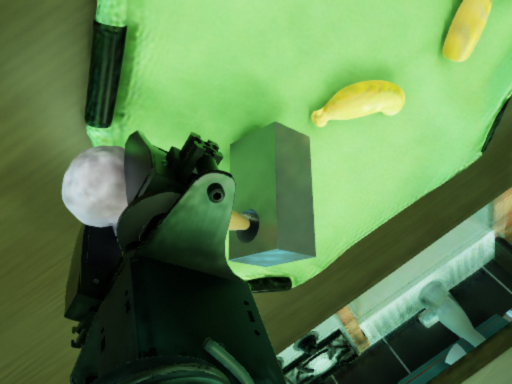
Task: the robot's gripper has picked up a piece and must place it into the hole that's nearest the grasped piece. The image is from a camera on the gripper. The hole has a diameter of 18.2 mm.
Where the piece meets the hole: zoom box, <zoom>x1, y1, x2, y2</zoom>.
<zoom>210, 180, 310, 280</zoom>
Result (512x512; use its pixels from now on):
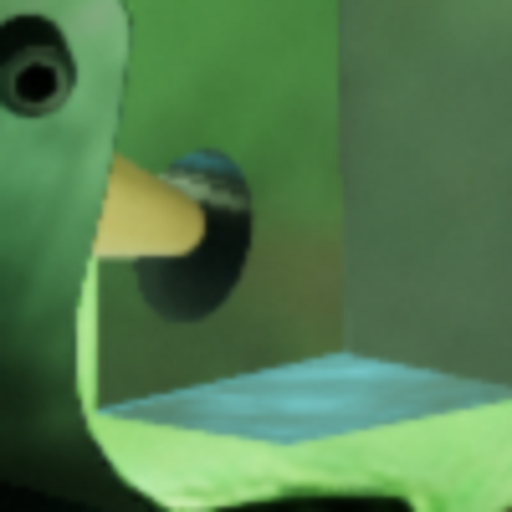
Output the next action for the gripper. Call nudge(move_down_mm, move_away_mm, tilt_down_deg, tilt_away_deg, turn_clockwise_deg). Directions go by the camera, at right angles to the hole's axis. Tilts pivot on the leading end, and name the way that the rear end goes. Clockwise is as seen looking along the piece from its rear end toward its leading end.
nudge(0.7, 3.6, 1, -4, 0)
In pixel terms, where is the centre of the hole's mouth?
[191, 235]
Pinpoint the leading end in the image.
[197, 230]
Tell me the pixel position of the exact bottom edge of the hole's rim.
[171, 323]
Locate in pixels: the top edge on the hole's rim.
[212, 149]
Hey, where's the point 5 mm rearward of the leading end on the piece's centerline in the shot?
[157, 219]
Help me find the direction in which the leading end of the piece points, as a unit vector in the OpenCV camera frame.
[0.78, 0.25, 0.58]
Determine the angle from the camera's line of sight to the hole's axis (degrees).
50 deg
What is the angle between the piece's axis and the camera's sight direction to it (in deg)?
54 deg
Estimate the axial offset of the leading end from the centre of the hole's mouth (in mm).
2.5 mm
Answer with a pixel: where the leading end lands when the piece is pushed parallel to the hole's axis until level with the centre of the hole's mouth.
[215, 234]
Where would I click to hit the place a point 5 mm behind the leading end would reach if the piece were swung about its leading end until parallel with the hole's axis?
[159, 221]
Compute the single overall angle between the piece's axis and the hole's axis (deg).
5 deg
